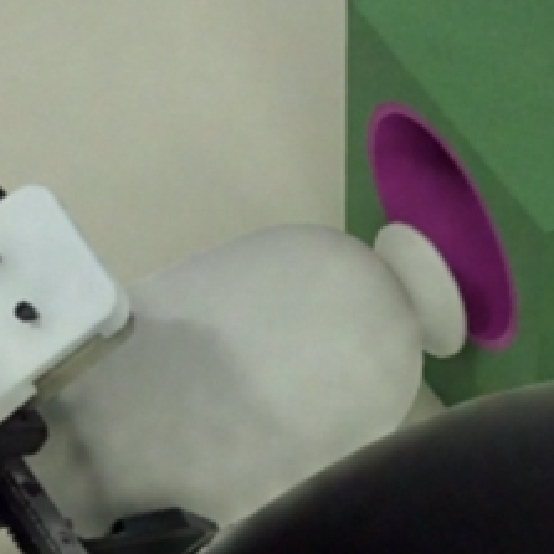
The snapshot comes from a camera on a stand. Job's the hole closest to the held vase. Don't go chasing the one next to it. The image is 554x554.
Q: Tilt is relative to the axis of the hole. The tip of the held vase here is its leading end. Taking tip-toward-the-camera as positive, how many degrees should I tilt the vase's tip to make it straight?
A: 6 degrees

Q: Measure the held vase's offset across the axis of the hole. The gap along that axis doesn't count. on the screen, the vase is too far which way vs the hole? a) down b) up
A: a

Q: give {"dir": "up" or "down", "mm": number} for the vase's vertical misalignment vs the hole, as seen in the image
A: {"dir": "down", "mm": 15}

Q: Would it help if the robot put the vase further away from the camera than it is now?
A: No

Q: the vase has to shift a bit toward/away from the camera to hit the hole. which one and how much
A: toward, 25 mm
